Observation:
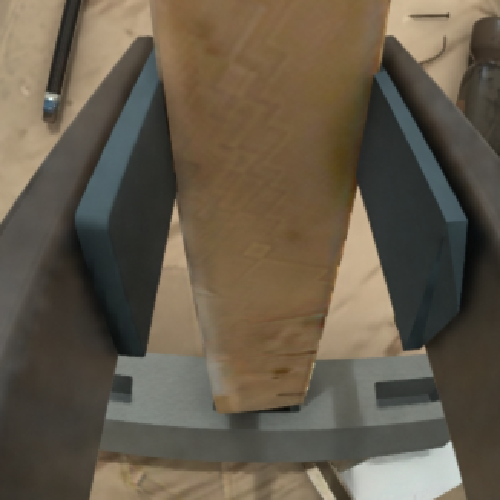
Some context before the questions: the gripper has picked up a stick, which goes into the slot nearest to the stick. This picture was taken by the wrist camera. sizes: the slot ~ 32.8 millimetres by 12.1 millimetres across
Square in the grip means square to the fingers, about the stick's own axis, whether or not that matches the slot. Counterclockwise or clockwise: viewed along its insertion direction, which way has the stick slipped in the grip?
It has slipped counterclockwise in the grip.

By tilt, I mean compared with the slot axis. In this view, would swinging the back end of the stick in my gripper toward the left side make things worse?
Yes

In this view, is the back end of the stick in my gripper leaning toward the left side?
Yes

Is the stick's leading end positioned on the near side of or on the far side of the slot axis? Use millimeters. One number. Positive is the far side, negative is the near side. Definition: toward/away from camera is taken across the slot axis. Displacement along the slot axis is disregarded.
-1.5

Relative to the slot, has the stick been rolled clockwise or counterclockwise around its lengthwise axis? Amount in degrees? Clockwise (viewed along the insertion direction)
Counterclockwise, 7°

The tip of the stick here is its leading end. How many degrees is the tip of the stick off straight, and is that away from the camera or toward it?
8°, away from the camera

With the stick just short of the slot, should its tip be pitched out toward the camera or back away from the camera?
Out toward the camera

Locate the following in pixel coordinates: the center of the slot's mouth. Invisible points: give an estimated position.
[256, 398]

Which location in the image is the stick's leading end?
[258, 396]

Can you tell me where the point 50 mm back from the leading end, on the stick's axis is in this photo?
[259, 345]

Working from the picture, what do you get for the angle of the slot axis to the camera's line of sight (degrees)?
25°

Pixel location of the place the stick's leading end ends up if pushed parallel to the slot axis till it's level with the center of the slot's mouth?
[257, 402]
